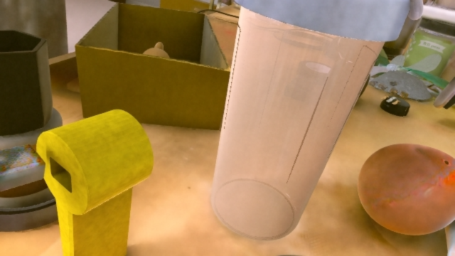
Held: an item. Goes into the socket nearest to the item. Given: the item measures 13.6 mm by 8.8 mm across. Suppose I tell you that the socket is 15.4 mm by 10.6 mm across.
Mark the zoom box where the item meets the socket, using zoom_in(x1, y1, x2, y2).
zoom_in(0, 80, 140, 220)
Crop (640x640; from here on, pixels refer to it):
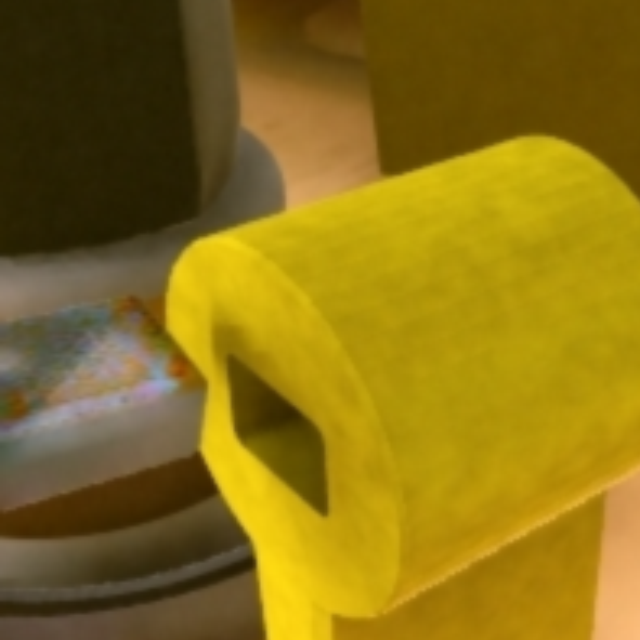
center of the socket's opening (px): (276, 434)
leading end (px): (172, 371)
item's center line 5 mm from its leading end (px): (110, 387)
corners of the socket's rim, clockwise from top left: (224, 347), (323, 431), (329, 523), (233, 438)
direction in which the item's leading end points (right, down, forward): [0.60, -0.19, 0.78]
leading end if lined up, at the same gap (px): (216, 460)
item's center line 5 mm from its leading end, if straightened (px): (112, 394)
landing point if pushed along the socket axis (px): (234, 347)

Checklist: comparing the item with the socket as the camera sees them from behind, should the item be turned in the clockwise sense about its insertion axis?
No

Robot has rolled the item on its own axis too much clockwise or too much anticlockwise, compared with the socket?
clockwise

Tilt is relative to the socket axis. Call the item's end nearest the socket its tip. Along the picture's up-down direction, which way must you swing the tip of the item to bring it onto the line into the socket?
Upward

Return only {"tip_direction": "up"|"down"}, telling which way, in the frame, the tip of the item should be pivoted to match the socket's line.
{"tip_direction": "up"}

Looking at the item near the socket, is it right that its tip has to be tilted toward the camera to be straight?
Yes

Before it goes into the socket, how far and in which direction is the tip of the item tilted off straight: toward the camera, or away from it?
1.9° away from the camera
